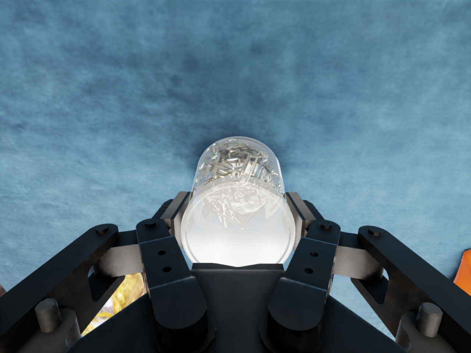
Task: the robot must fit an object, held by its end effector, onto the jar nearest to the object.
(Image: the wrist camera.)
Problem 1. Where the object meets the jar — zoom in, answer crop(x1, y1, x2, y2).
crop(160, 140, 310, 290)
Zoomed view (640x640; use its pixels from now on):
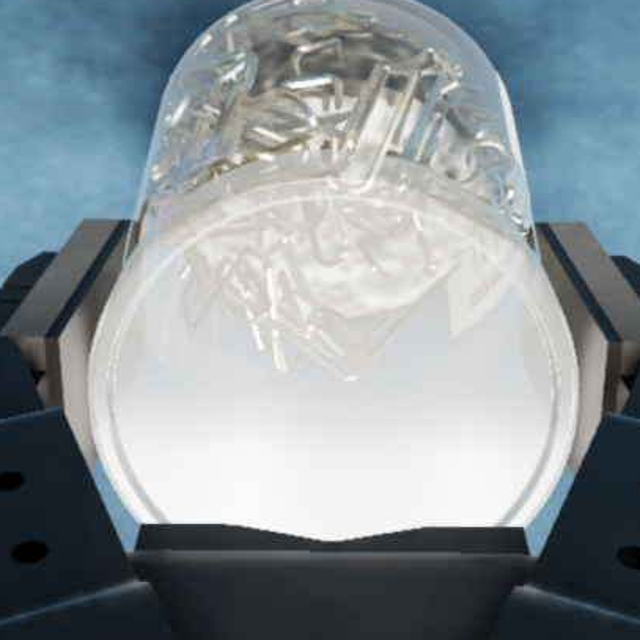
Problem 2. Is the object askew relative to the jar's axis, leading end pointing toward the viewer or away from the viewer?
away
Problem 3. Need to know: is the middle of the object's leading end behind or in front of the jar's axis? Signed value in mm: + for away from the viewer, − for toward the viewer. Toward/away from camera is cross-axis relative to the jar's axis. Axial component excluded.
+3.1
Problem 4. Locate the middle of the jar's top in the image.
(331, 286)
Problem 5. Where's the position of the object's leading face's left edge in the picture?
(101, 365)
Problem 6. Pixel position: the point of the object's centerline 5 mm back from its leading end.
(332, 390)
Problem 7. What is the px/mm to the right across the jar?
7.7
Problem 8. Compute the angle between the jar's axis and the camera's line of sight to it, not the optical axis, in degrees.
42.0 deg
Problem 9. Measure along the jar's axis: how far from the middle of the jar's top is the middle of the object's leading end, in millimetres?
12.0 mm
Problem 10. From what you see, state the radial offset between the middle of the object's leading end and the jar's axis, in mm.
3.1 mm
